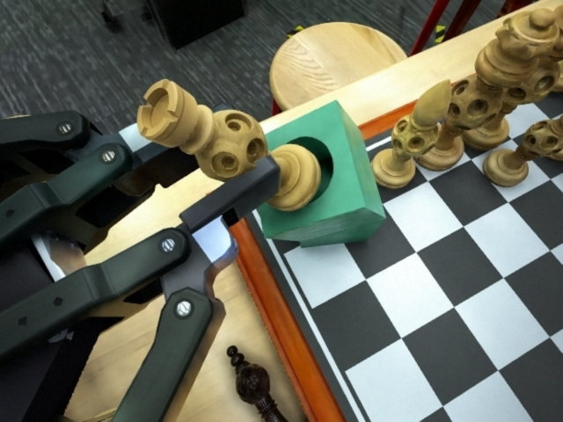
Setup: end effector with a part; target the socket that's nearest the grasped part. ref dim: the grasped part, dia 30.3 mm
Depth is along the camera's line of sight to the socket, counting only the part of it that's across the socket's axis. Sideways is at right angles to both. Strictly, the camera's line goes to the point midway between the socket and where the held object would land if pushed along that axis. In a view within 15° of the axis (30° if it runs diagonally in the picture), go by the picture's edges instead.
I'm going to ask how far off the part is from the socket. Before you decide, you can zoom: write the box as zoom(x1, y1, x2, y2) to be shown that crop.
zoom(120, 10, 400, 290)
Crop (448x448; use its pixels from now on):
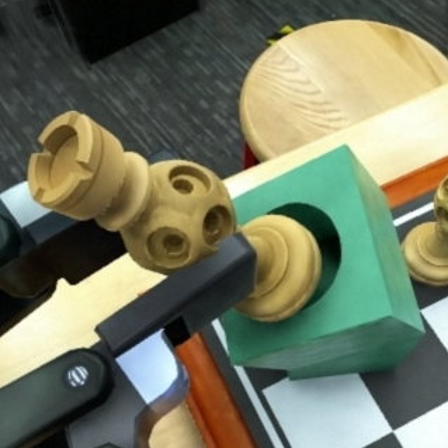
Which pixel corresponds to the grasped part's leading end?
(277, 272)
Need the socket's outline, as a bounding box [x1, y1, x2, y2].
[240, 202, 341, 313]
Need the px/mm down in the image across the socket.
3.3
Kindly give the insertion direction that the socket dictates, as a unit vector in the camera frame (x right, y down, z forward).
[0.49, 0.12, 0.86]
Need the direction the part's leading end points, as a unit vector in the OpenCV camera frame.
[0.53, 0.18, 0.83]
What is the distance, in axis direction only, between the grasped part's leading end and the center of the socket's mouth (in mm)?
4.4 mm
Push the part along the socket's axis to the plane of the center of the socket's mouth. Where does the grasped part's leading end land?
(284, 275)
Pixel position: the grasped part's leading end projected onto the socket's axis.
(281, 254)
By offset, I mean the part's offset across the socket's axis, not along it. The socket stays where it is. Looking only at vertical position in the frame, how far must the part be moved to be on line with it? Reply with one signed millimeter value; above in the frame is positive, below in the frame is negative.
+5.3 mm
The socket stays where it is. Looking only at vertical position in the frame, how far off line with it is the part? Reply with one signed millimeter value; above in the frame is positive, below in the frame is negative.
-5.3 mm
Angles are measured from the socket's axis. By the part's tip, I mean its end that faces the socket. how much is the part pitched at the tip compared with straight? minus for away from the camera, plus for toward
+4°
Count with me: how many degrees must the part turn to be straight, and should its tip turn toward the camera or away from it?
4 degrees, away from the camera.
